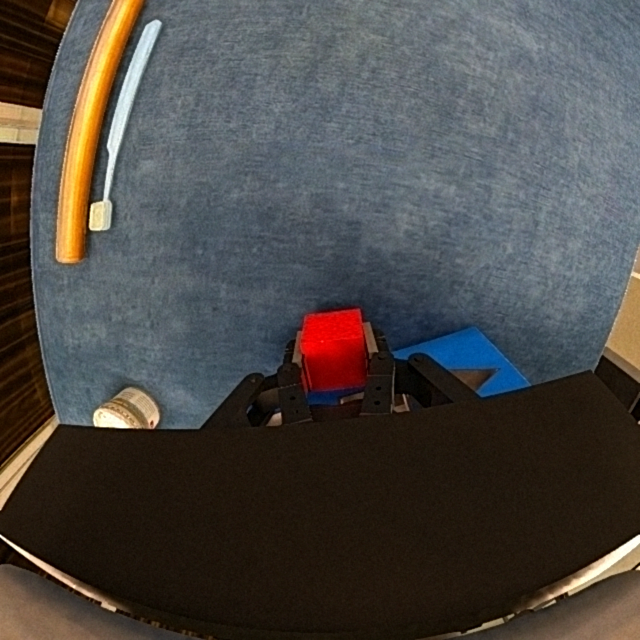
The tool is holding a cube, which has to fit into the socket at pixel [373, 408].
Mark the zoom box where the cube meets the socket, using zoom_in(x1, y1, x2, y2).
zoom_in(270, 290, 480, 500)
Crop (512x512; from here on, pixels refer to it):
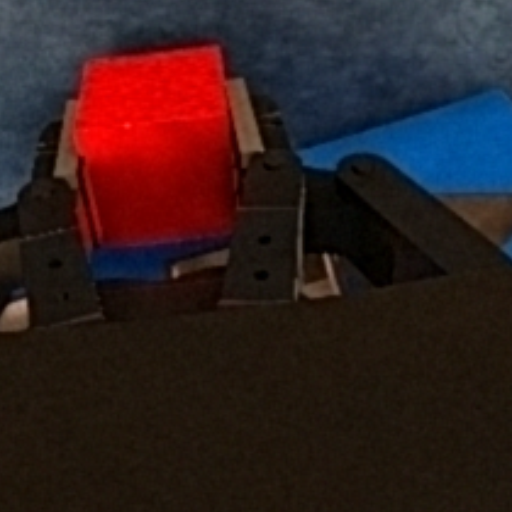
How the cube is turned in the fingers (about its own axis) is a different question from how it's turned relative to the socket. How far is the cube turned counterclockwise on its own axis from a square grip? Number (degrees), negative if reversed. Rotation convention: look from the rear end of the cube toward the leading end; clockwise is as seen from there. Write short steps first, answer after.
Across its leading end, its midline runs from (104, 206) to (234, 192)
Square in the fingers, that would run from (104, 207) to (234, 191)
So it's rolled about 2° clockwise
So: -2
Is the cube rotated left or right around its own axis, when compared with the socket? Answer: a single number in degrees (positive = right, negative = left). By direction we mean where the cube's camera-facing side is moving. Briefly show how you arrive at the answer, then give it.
Across its leading end, its midline runs from (104, 206) to (234, 192)
Matched to the socket, that would run from (104, 207) to (234, 191)
So it's rolled about 2° left
So: -2
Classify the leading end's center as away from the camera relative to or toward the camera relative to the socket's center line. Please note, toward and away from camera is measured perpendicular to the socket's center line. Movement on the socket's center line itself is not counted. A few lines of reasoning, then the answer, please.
Leading end at (169, 199), socket at (251, 289)
Gap along the axis ≈ 16.7 mm
Pushed straight in, it lands at (187, 249)
Its miss has a component of 58.1 px away from the camera
Scale that way ≈ 2.19 px/mm
Offset = 58.1 / 2.19 = 26.5 mm
So: Away
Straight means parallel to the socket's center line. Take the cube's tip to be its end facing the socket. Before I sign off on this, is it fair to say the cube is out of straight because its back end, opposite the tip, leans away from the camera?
No
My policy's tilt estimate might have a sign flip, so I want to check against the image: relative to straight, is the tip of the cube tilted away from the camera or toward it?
The tip is tilted away from the camera.
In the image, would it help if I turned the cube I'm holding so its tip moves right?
Yes
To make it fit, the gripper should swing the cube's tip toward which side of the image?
Right
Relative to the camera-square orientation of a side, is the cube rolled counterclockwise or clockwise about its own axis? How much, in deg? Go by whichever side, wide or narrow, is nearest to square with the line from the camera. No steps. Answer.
Clockwise, 5 degrees
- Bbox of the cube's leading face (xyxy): [100, 155, 240, 248]
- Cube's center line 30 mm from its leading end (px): (153, 102)
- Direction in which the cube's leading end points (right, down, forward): [0.16, 0.88, 0.45]
